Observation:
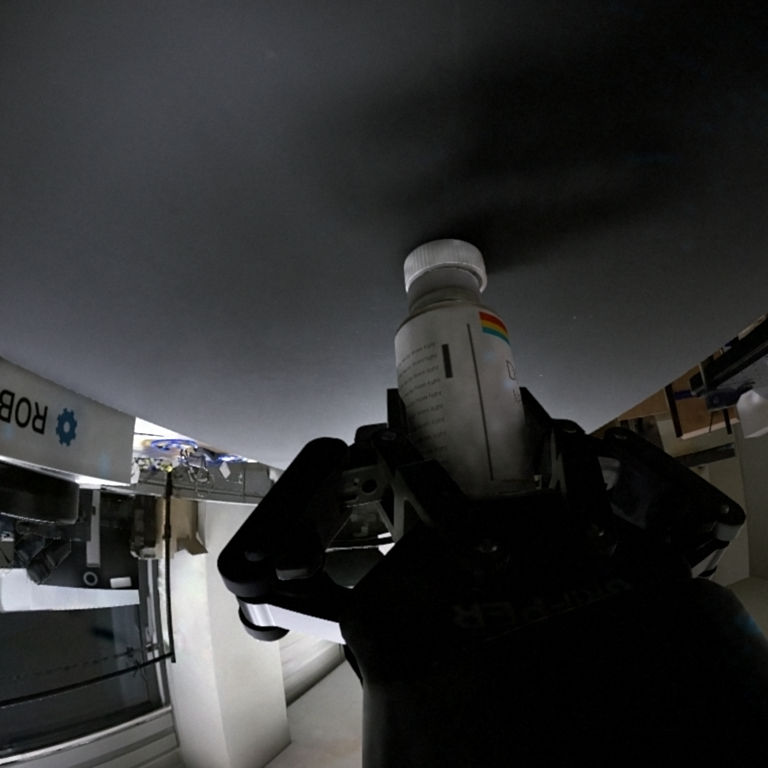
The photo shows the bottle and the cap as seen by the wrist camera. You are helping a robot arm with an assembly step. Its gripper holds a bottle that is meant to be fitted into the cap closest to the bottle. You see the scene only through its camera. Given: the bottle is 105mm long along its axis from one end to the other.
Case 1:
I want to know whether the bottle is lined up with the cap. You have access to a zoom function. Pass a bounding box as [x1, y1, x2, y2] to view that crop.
[260, 140, 610, 490]
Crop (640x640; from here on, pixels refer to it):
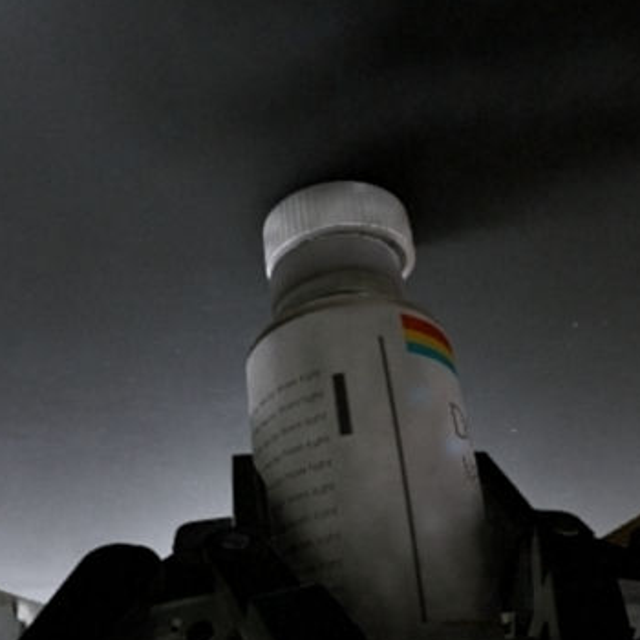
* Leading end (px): [335, 277]
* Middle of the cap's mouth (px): [341, 268]
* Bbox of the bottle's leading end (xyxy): [269, 234, 400, 315]
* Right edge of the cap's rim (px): [407, 260]
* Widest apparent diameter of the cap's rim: 131 px
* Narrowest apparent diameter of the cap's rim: 70 px
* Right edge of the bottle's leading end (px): [400, 268]
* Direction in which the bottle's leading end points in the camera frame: [-0.05, -0.91, 0.42]
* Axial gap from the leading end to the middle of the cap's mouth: 2.7 mm
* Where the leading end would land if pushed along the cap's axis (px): [333, 268]
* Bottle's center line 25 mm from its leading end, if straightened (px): [346, 362]

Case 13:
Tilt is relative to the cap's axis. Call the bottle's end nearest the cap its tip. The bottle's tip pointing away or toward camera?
away

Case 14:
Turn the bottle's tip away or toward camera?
toward

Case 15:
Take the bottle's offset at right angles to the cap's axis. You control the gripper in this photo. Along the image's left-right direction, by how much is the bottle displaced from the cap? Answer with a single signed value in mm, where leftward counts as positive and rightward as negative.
+2.0 mm

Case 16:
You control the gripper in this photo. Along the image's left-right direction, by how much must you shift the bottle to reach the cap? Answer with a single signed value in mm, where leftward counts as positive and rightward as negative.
-2.0 mm

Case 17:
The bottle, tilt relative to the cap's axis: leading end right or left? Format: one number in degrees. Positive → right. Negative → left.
-1

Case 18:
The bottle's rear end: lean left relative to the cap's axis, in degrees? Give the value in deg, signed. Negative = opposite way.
-1
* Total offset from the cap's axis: 2.1 mm
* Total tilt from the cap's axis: 6°
